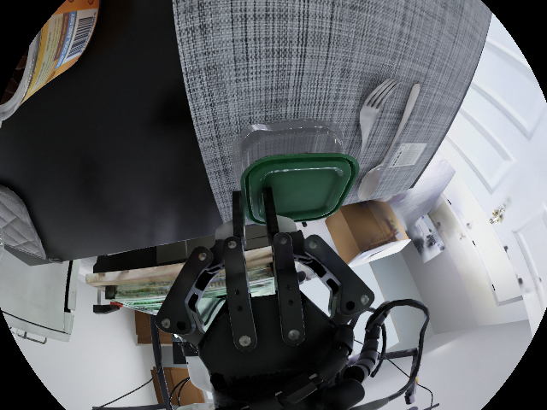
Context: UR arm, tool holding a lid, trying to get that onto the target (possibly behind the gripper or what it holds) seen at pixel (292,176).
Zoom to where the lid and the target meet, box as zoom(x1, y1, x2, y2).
zoom(200, 50, 390, 240)
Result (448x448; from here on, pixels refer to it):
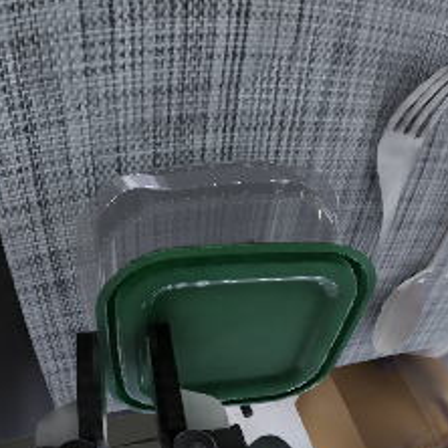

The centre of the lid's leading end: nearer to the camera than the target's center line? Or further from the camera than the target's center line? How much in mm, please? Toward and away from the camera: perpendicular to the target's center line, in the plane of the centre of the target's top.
6.7 mm further

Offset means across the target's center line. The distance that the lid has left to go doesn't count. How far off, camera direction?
6.7 mm too far from the camera.

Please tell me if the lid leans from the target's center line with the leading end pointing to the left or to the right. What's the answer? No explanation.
Right

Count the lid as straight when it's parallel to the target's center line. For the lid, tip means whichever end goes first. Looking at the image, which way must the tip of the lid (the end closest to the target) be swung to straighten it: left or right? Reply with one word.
left

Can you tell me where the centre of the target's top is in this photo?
(219, 296)

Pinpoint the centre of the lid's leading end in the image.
(231, 333)

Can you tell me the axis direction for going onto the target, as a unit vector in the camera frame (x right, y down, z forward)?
[-0.25, -0.79, 0.57]

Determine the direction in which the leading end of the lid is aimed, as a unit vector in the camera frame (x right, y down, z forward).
[-0.13, -0.83, 0.55]

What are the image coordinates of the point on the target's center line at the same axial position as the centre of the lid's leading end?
(230, 321)

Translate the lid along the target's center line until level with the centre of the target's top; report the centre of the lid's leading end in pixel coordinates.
(221, 309)
